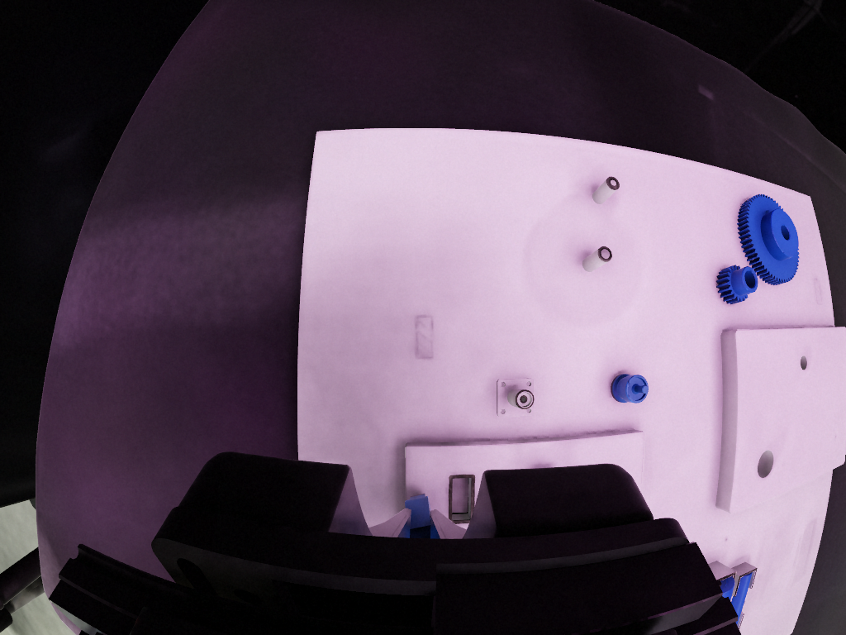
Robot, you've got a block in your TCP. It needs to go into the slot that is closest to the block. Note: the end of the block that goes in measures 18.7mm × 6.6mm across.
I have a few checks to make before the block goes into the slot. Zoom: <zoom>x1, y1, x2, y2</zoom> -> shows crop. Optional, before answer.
<zoom>330, 400, 510, 580</zoom>
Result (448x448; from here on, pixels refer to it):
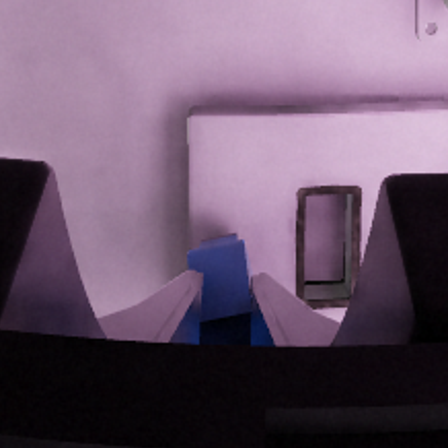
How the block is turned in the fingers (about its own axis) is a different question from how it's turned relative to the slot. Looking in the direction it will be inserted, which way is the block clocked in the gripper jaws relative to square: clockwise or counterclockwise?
Counterclockwise
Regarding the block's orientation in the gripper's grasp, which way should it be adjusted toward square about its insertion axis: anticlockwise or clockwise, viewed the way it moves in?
Clockwise
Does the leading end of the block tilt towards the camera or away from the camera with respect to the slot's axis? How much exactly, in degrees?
towards, 0.2°
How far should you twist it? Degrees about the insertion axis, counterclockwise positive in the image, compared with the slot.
-13.5
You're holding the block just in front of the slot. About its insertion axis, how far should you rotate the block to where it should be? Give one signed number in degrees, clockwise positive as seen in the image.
+13.5°
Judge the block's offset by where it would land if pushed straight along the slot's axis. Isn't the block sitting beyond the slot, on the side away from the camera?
Yes
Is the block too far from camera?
Yes
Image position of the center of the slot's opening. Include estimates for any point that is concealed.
(328, 248)
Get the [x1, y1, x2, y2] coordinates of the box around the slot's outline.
[303, 193, 353, 301]
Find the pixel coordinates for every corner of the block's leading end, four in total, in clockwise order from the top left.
(200, 240), (237, 232), (261, 325), (225, 333)
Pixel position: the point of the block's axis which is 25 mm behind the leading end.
(230, 340)
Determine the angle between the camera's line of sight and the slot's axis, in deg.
19.7°
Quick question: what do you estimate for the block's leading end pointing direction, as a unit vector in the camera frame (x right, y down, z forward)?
[0.00, 0.14, 0.99]
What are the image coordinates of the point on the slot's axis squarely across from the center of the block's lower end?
(331, 255)
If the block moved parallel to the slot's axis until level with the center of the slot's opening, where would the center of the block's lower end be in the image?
(231, 276)
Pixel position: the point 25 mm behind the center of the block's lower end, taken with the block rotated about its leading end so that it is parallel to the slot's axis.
(234, 339)
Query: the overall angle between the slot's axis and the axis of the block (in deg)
1.4°
